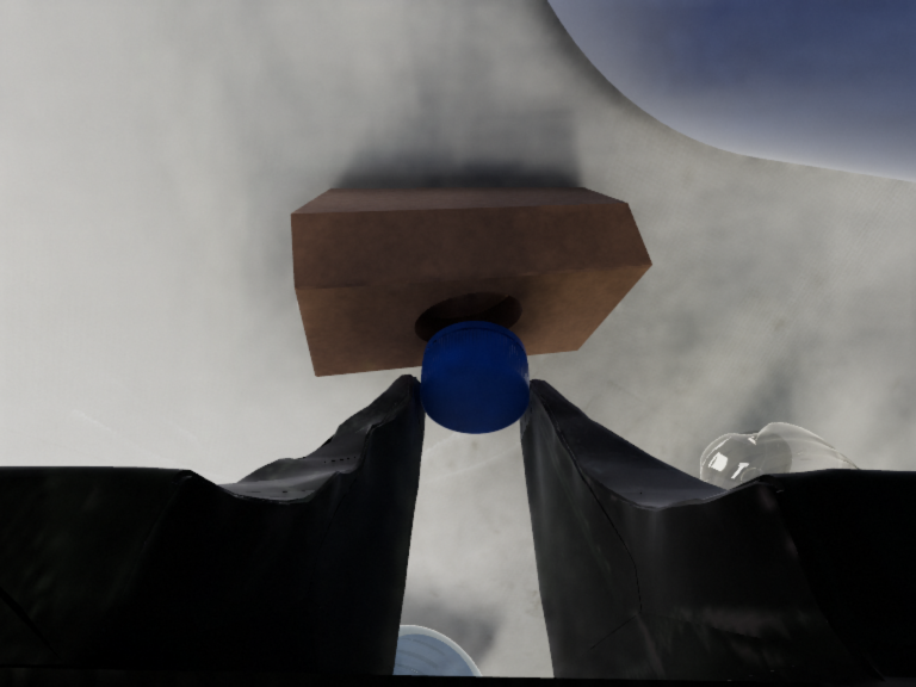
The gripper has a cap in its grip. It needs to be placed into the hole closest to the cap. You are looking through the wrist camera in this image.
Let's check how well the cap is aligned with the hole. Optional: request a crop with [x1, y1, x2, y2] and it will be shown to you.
[360, 200, 590, 430]
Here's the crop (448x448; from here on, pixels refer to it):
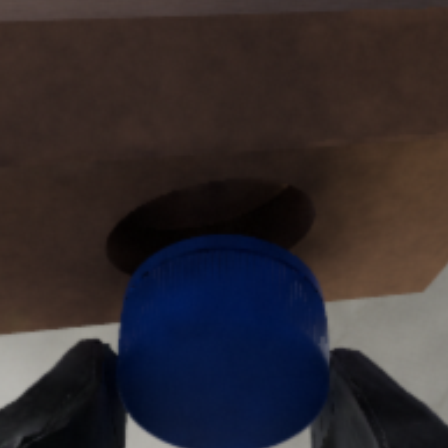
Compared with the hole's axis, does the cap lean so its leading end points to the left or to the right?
Right
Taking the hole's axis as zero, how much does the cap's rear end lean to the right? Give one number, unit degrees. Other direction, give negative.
-8
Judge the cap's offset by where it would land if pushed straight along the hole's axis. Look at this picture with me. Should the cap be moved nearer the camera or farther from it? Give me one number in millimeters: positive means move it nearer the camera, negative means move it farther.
+7.1 mm
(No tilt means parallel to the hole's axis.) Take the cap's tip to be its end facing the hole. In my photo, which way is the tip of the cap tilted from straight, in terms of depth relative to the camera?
Away from the camera
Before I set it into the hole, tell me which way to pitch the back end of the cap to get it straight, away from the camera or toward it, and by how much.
Away from the camera by 24°
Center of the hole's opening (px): [211, 235]
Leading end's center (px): [223, 311]
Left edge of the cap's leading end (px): [125, 321]
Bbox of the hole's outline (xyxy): [106, 179, 315, 282]
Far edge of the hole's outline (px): [219, 277]
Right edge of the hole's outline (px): [315, 213]
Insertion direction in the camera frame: [-0.18, -0.89, 0.41]
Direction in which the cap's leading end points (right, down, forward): [0.02, -0.68, 0.73]
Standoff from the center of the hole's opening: 8.9 mm
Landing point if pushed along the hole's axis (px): [211, 256]
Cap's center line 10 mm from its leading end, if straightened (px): [236, 375]
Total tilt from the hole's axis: 25 degrees
